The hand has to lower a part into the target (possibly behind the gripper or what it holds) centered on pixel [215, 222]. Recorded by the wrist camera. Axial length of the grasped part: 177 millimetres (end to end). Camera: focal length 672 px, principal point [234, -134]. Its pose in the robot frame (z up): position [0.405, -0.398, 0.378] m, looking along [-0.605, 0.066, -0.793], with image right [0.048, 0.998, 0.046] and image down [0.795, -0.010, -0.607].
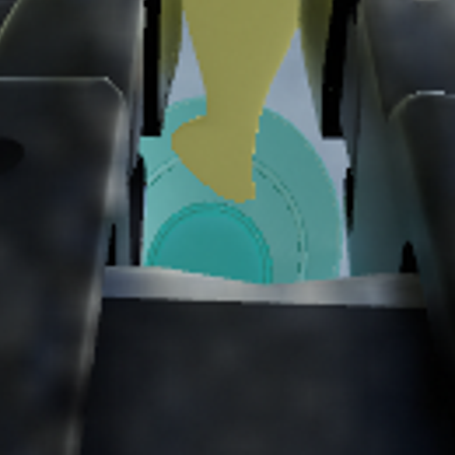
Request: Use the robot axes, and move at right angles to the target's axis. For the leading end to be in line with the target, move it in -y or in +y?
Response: -y
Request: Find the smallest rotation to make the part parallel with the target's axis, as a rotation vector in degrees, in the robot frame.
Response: [-1, 0, 0]
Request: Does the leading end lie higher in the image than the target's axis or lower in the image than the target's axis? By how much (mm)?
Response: higher, 5.7 mm
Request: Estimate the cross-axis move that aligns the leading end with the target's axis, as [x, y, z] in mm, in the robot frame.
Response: [5.4, -7.2, 0.0]
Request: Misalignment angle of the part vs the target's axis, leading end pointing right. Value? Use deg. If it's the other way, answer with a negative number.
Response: 1
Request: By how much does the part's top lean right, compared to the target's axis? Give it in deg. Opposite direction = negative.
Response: -1
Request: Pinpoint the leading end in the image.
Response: [237, 200]
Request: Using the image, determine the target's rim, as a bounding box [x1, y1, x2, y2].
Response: [91, 98, 337, 376]
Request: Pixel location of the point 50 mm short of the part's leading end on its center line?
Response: [242, 161]
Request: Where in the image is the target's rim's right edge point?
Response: [338, 223]
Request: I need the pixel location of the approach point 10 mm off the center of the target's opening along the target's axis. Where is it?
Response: [216, 216]
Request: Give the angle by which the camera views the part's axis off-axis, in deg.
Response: 12°
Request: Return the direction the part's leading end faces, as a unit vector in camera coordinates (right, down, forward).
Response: [-0.03, 0.61, 0.79]
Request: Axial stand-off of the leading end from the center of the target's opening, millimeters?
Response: Unclear from nearly end-on: roughly 0 to 27 mm. A look from the side would help.
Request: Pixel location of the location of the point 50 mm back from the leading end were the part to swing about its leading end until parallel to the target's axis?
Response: [246, 162]
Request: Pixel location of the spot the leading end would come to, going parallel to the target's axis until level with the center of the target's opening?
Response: [236, 204]
